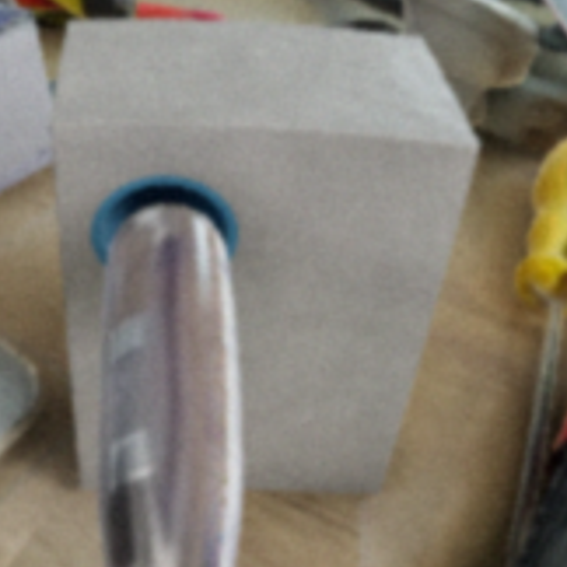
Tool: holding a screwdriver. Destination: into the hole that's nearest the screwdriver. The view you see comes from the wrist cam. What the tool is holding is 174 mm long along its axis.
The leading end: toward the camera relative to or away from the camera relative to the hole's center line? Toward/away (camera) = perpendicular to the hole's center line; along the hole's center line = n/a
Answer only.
Toward
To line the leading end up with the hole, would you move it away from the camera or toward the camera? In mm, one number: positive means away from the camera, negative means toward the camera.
4.2
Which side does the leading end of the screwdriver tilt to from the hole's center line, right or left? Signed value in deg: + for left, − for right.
-0.3
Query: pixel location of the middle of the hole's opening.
(164,235)
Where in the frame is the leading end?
(167,239)
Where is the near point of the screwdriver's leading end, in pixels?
(166,198)
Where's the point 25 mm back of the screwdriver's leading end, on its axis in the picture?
(168,346)
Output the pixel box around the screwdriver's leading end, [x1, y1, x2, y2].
[116, 198, 217, 277]
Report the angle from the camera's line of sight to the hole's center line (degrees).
34.2
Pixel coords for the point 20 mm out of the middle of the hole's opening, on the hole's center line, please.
(166,313)
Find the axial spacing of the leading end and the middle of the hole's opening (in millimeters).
7.1
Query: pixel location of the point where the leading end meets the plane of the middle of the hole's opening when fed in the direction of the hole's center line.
(166,214)
